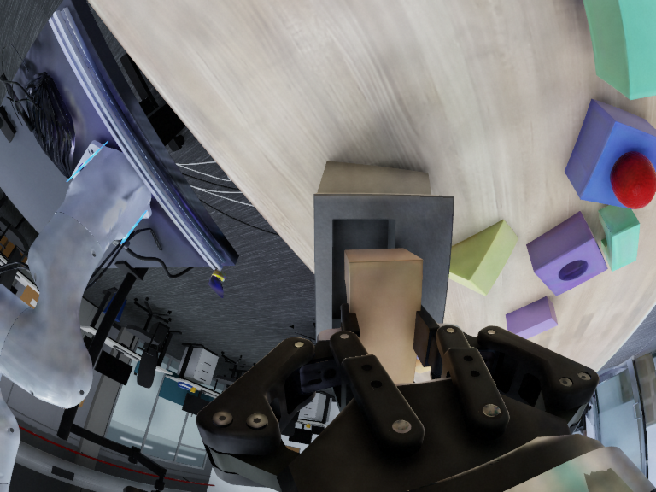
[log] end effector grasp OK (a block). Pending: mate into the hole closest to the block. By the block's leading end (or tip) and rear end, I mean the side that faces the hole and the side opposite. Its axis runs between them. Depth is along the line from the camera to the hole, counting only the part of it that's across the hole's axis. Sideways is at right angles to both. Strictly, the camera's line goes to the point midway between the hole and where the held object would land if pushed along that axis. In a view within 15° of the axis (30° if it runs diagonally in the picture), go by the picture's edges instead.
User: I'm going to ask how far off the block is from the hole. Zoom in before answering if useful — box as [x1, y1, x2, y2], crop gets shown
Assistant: [230, 100, 510, 380]
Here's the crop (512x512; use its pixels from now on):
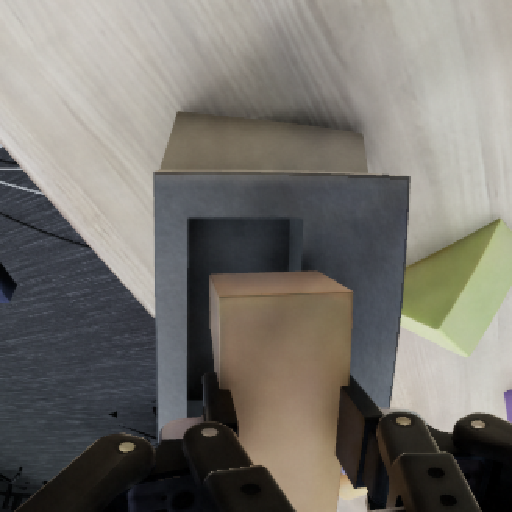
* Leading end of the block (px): (262, 377)
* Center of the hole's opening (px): (243, 328)
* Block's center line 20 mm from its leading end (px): (272, 398)
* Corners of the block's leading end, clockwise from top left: (208, 273), (317, 270), (308, 465), (210, 471)
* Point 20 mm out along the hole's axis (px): (250, 347)
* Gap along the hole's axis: 0.45 cm
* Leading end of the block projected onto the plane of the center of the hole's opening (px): (261, 372)
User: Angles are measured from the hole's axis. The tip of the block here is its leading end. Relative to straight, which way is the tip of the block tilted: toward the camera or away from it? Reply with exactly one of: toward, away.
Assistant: away
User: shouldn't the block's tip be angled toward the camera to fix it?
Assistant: yes
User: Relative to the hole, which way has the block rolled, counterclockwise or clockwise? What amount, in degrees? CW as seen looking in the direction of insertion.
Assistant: 1° counterclockwise
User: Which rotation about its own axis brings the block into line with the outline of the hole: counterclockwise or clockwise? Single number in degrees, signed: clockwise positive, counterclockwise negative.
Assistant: 1
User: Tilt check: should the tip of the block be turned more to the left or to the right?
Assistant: right
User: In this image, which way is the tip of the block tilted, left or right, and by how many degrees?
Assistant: Left, 2 degrees
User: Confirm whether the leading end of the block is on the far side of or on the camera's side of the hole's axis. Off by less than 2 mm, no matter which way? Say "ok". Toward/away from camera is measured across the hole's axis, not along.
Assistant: Far side
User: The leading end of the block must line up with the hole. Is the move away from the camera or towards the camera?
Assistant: Towards
